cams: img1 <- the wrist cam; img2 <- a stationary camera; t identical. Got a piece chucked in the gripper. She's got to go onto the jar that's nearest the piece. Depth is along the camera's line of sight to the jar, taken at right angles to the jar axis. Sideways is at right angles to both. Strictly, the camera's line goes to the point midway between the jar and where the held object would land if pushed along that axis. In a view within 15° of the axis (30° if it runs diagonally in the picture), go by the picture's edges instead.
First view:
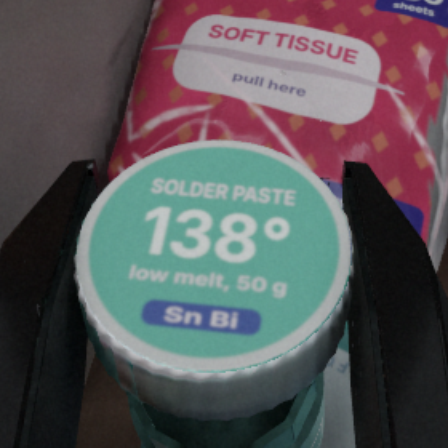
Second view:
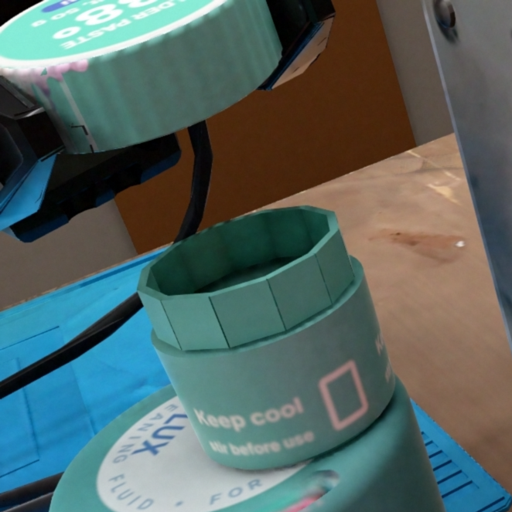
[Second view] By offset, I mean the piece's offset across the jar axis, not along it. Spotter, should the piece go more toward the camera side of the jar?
No

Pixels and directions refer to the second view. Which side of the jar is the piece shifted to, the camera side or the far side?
The camera side, 0.6 mm.

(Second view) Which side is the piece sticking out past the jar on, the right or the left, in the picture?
left

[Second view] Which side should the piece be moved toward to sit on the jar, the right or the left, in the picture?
right

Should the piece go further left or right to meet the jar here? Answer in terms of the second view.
right

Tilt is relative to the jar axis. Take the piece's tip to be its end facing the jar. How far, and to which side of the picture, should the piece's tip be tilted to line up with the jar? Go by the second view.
2° to the left

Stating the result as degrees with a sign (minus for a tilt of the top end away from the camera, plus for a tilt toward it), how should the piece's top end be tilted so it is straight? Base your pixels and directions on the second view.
-9°
